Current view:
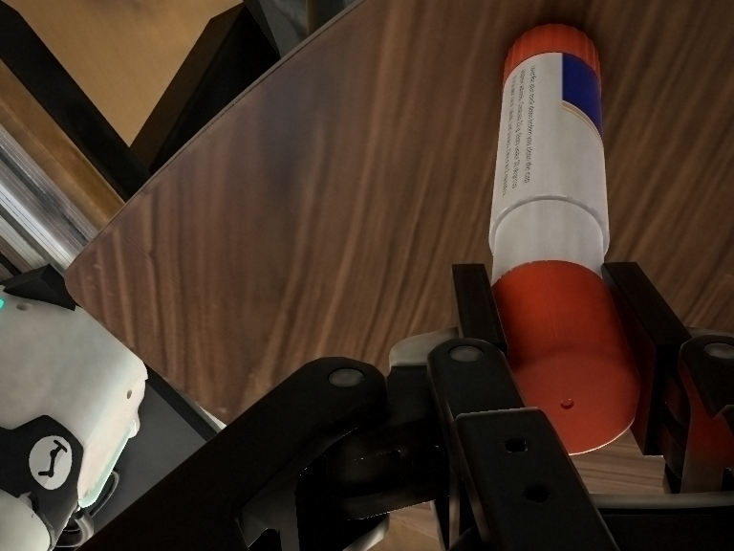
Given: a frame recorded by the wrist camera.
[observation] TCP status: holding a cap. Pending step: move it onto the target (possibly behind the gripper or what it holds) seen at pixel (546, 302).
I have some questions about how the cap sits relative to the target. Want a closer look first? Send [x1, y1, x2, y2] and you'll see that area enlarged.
[430, 250, 700, 520]
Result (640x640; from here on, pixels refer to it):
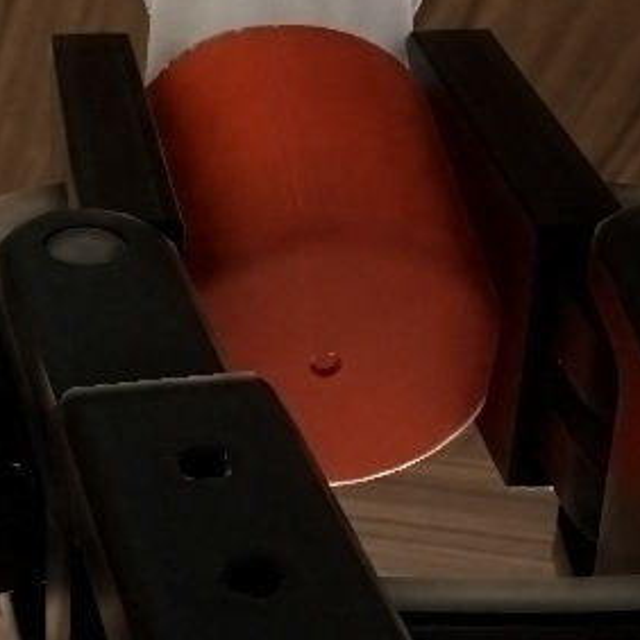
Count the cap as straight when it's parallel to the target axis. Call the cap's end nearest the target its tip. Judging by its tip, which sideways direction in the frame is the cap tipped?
Left
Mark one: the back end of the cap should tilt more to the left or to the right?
left
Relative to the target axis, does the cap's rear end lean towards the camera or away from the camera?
Towards
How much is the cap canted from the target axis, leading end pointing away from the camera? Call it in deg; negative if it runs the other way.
+8
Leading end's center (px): [274, 155]
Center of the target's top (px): [277, 125]
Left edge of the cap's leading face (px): [115, 165]
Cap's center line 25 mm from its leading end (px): [324, 358]
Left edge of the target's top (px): [141, 122]
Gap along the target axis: 3.9 mm
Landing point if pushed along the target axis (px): [275, 122]
